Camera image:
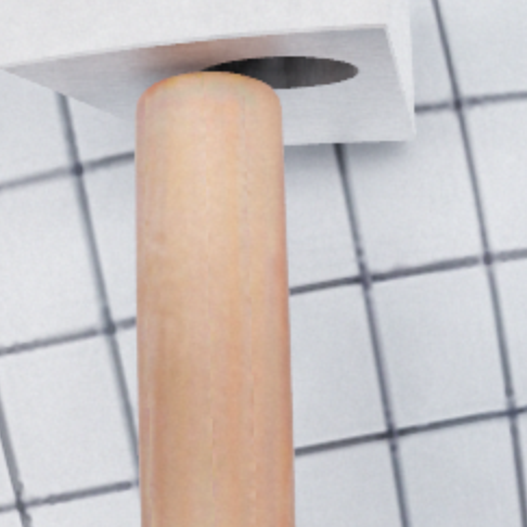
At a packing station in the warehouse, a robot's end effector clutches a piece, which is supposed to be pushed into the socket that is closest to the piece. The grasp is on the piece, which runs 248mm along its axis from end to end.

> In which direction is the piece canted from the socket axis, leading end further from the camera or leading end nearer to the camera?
further
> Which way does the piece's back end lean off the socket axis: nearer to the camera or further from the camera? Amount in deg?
13° nearer
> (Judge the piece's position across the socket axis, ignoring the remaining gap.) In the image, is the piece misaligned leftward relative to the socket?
Yes
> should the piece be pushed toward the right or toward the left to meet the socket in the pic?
toward the right
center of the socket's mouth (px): [277, 74]
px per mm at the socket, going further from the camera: 1.2
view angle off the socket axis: 77°
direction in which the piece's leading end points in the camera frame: [-0.03, -1.00, -0.01]
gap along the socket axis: 3.1 mm
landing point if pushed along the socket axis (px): [206, 77]
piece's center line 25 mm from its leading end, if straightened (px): [211, 223]
